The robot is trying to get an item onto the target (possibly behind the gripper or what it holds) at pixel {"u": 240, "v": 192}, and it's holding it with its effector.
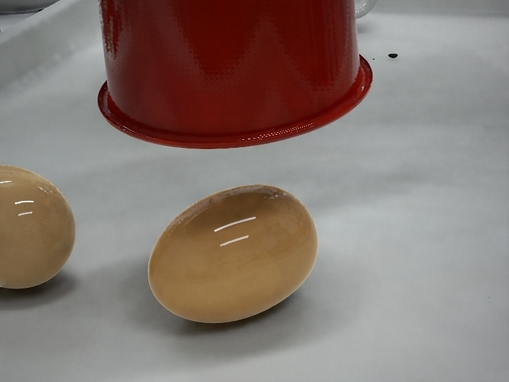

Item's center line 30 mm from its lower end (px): [226, 7]
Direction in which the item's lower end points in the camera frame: [0.08, 0.87, 0.48]
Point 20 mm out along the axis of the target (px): [237, 137]
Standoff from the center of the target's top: 3.5 cm
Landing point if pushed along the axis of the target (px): [239, 188]

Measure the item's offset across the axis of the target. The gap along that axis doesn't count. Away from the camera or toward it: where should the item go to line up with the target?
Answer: Toward it

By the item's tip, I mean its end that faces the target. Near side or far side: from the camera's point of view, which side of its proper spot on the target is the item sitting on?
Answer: Far side

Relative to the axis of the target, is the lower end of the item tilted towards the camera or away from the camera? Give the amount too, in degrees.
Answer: Away, 7°

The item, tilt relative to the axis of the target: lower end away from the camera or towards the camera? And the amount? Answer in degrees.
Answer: Away, 7°

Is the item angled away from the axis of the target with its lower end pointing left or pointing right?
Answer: Right
